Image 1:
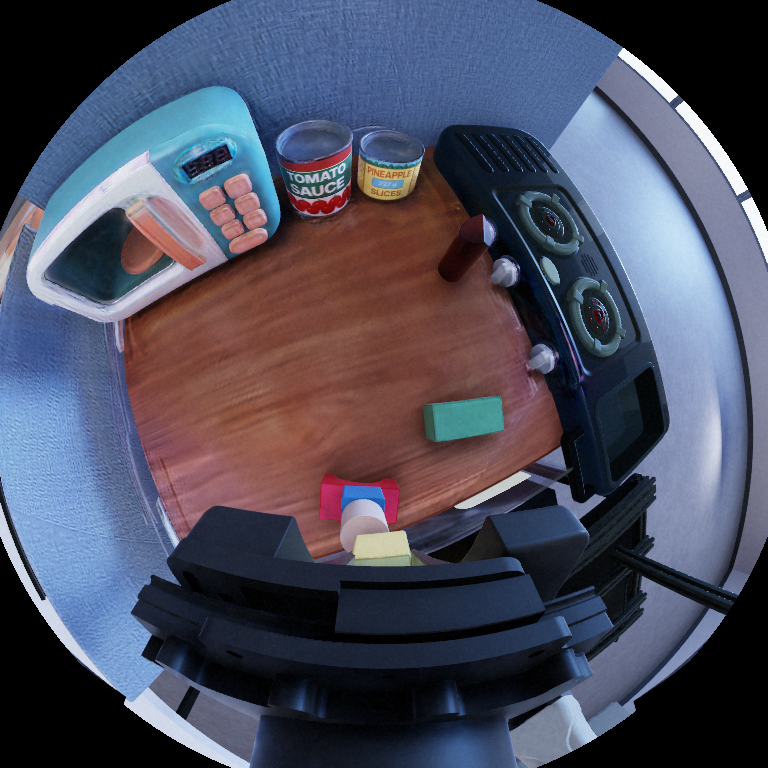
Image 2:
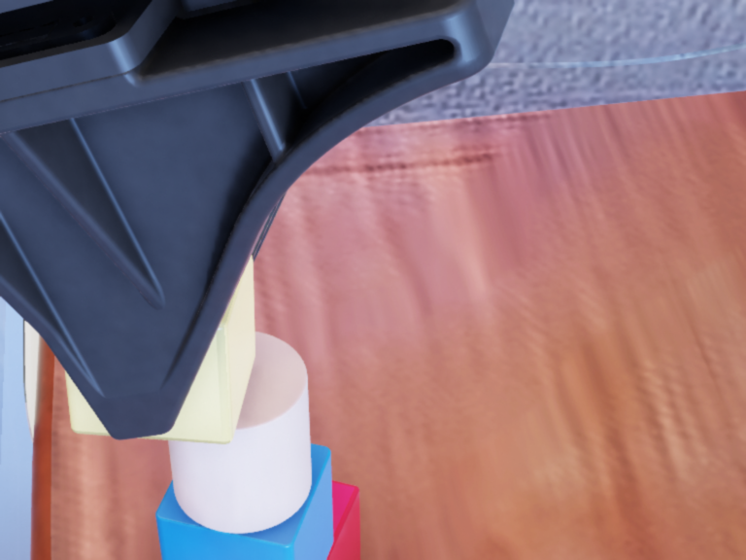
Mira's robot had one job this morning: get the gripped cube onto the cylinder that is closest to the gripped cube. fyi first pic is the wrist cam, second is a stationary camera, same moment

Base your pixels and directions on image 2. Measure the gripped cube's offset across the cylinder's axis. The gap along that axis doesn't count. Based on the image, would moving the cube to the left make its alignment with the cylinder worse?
Yes
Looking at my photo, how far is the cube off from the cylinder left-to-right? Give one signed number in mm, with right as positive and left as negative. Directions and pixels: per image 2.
-13.5 mm
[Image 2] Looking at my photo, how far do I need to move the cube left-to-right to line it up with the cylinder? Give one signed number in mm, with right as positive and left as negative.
+13.5 mm
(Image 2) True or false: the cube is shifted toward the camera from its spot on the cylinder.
True
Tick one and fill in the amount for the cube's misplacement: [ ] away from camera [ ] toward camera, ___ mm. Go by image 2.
Toward camera, 5.5 mm
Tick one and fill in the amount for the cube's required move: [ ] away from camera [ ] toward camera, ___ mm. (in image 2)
Away from camera, 5.5 mm
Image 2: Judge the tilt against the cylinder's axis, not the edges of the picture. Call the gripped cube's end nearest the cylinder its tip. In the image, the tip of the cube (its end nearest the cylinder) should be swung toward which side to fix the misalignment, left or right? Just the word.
right
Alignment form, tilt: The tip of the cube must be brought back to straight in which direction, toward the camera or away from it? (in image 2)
The tip must be brought back 6° away from the camera.
